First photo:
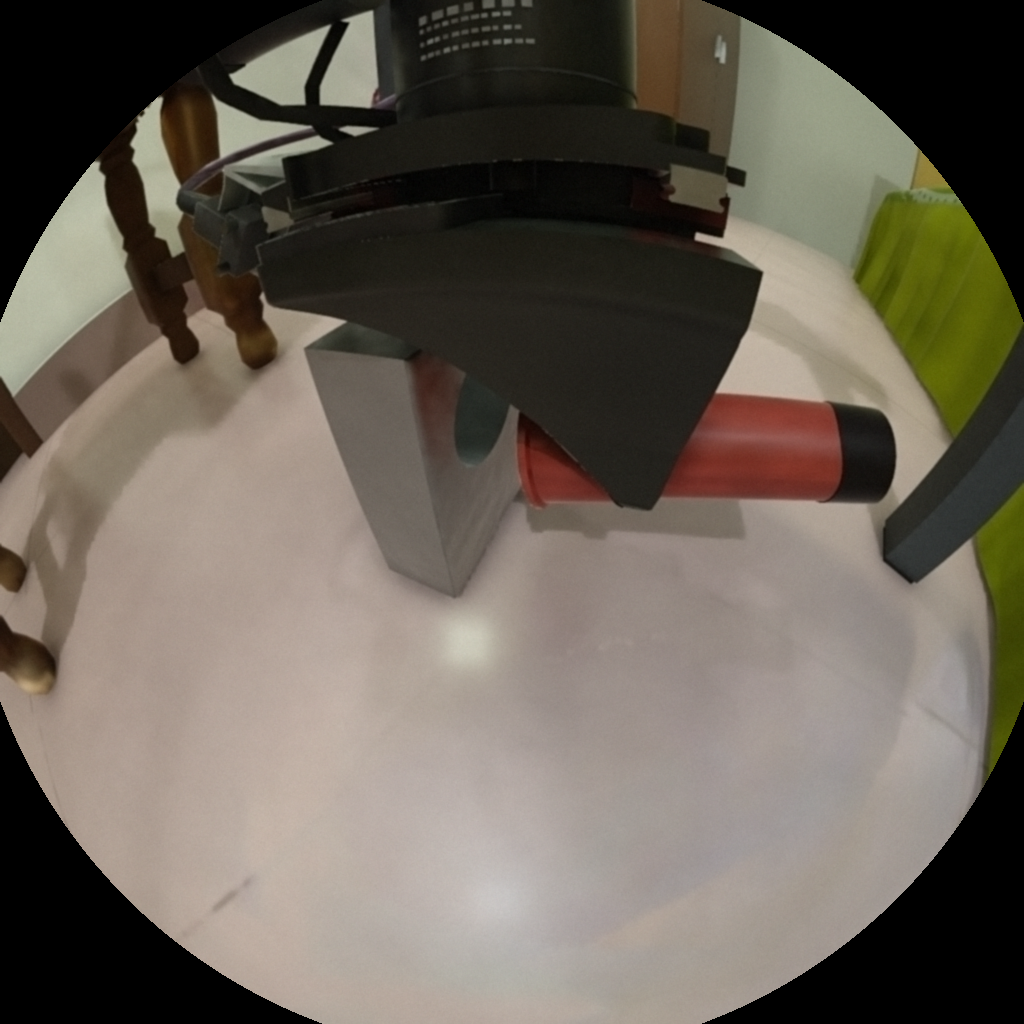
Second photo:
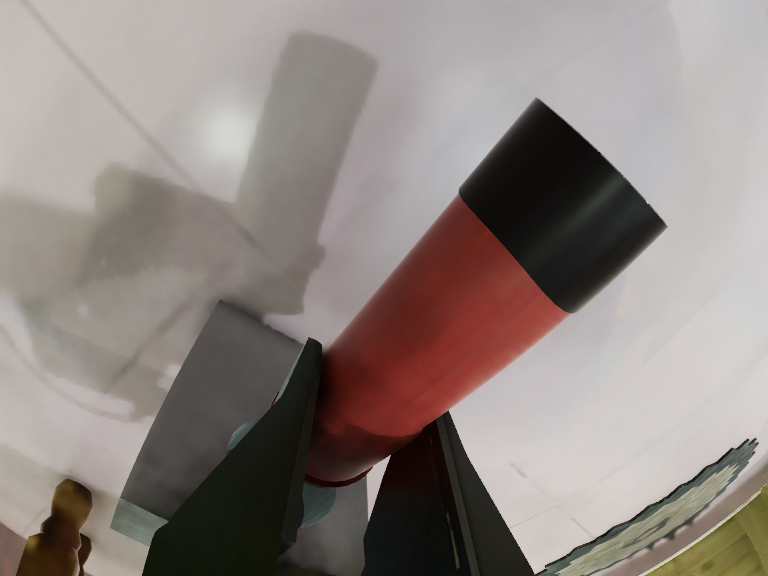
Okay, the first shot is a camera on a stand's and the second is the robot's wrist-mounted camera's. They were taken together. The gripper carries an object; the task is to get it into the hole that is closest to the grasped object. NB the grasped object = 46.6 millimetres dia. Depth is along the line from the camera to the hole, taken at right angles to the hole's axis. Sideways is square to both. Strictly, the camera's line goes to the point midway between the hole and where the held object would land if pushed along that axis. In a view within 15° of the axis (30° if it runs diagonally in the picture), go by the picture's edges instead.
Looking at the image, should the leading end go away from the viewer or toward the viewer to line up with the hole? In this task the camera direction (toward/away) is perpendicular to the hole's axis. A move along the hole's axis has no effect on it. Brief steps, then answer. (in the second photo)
The second photo: leading end at (324, 431), hole at (283, 470)
The first photo: leading end at (537, 445), hole at (487, 403)
Let g be the gap along the axis, d the offset away from the second photo's camera, and s the offset to the right in the second photo
s ≈ -0.7 mm
In the second photo it looks 22.1 mm out along the axis: 0.63 g + 0.77 d = 22.1
In the first photo it looks 21.1 mm out along the axis: 0.92 g + 0.04 d - 0.38 s = 21.1
Solving: g = 22.2 mm, d = 10.5 mm
Answer: toward
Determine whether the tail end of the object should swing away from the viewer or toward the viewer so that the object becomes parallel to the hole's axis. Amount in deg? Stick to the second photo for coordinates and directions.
away, 17°
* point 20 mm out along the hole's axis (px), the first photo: (537, 416)
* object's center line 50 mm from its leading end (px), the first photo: (676, 445)
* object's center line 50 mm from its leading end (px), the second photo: (391, 372)
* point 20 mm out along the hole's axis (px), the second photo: (308, 448)
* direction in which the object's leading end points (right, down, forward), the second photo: [-0.50, 0.62, 0.60]
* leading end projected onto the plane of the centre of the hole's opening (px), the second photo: (296, 457)
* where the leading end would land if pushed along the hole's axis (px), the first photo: (483, 430)
